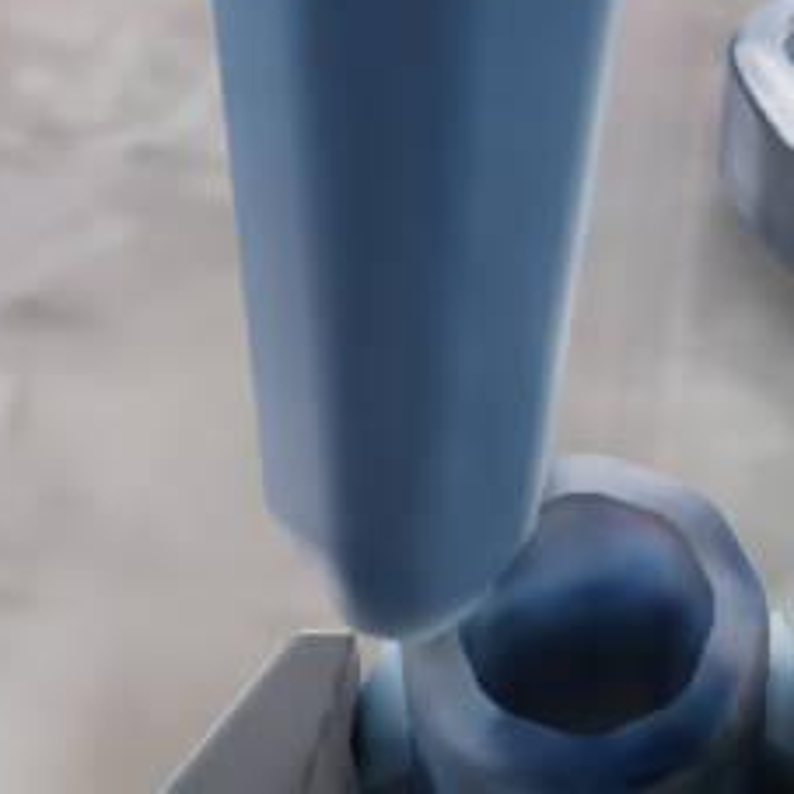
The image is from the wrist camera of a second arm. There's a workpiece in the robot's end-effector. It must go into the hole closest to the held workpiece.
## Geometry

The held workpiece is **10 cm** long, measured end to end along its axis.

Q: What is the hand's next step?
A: Swing the workpiece's tail end 4° to the left and 6° further from the camera, pivoting on its bottom. Move the workpiece 0.70 cm to the right and 0.13 cm nearer to the camera. Then guide it straight in.
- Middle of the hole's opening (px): [585, 610]
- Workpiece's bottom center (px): [404, 559]
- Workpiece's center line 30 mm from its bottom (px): [413, 174]
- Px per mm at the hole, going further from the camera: 23.1
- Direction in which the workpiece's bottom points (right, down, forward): [-0.10, 0.58, 0.81]
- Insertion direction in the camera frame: [-0.02, 0.66, 0.75]
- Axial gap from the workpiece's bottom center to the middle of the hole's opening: 0.36 cm
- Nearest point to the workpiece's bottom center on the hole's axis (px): [584, 570]
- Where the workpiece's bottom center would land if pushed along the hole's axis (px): [410, 599]
